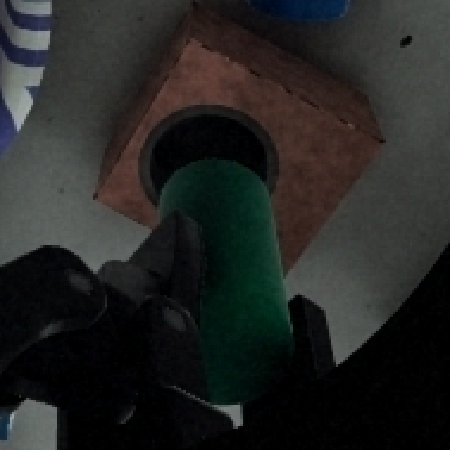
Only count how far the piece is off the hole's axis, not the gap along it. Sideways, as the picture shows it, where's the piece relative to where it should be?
Too far right
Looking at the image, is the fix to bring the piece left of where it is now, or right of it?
The fix is to bring it left.
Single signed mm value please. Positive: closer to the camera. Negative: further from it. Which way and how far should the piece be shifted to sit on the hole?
-5.3
